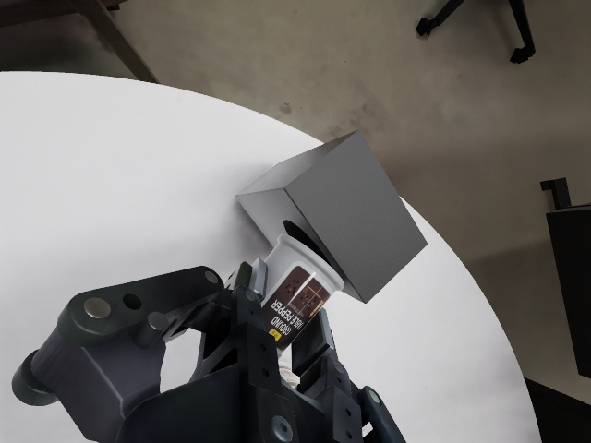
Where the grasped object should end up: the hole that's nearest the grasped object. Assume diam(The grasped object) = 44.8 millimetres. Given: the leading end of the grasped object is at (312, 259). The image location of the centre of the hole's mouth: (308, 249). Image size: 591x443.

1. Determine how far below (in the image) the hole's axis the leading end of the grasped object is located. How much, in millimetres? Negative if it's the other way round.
5.8
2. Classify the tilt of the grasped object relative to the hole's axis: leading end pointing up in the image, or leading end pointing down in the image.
Up
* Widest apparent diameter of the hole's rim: 76 px
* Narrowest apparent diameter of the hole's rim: 17 px
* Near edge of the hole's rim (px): (315, 243)
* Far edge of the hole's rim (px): (302, 255)
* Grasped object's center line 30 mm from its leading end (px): (276, 302)
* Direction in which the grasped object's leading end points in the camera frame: [0.64, -0.74, 0.21]
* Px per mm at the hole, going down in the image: 1.7
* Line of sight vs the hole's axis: 77°
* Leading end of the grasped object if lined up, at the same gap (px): (302, 254)
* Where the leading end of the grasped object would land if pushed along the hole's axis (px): (319, 253)
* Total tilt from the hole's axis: 10°
